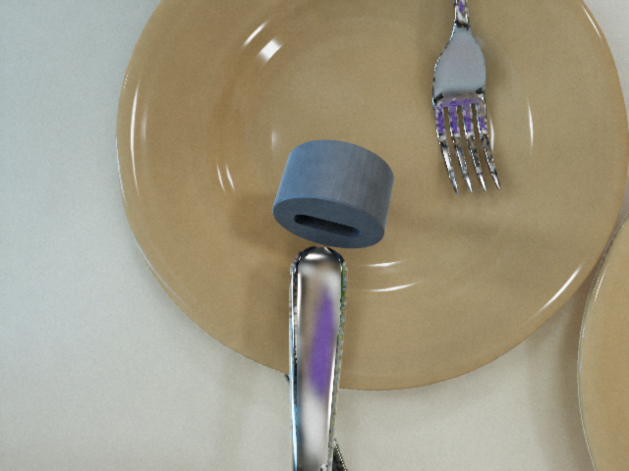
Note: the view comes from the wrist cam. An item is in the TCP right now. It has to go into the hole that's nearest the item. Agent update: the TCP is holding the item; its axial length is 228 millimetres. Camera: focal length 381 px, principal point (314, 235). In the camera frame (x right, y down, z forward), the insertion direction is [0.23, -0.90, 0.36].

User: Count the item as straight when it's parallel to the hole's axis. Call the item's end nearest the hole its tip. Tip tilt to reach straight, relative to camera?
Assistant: 3° away from the camera.
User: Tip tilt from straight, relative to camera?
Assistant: 3° toward the camera.
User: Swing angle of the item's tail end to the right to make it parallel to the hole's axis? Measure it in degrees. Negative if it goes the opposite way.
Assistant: -11
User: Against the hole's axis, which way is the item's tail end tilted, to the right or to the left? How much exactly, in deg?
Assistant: 11° right
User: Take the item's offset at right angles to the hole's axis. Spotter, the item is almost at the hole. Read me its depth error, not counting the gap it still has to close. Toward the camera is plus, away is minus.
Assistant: -6.0 mm
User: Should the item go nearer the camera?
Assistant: Yes
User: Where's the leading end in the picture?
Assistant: (320, 248)
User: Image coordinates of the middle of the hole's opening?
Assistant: (327, 226)
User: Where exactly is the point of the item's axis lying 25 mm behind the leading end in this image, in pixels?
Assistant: (317, 323)
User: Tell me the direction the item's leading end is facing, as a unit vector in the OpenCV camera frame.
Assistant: [0.04, -0.95, 0.31]
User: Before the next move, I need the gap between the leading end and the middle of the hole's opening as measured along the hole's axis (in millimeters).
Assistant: 6.0
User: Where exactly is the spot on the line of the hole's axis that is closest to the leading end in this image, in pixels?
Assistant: (323, 242)
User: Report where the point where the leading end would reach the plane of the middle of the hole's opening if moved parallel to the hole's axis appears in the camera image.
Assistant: (324, 232)
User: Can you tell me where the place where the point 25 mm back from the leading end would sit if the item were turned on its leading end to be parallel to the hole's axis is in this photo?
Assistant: (302, 320)
